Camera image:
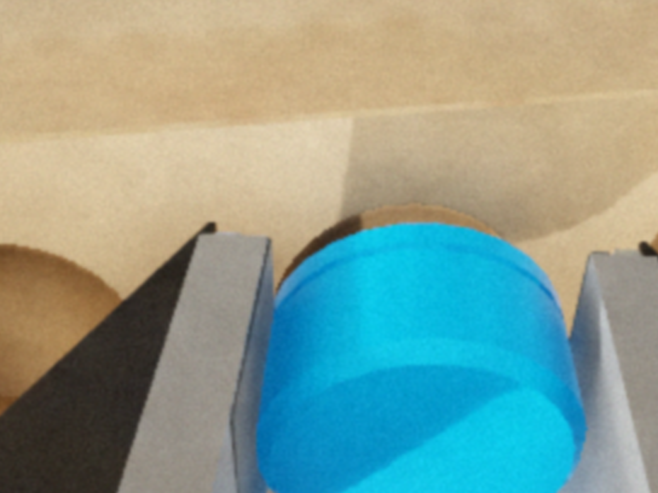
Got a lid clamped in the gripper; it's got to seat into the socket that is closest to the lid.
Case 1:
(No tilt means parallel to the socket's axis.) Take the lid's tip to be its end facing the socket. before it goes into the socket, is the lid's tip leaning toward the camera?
yes

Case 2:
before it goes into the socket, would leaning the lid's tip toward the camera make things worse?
yes

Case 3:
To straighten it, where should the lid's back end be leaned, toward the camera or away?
It should be leaned toward the camera.

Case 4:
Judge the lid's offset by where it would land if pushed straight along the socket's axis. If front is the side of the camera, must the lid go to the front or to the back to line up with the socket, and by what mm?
To the back, 9 mm.

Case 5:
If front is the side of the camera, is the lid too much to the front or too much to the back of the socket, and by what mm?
Too much to the front, 9 mm.

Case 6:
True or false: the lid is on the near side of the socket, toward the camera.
True

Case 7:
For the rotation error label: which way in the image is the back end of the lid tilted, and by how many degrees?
Left, 8.7°

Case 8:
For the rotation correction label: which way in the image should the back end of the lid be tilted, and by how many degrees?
Right, 8.7°

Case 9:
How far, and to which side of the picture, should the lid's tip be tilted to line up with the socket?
8.7° to the left
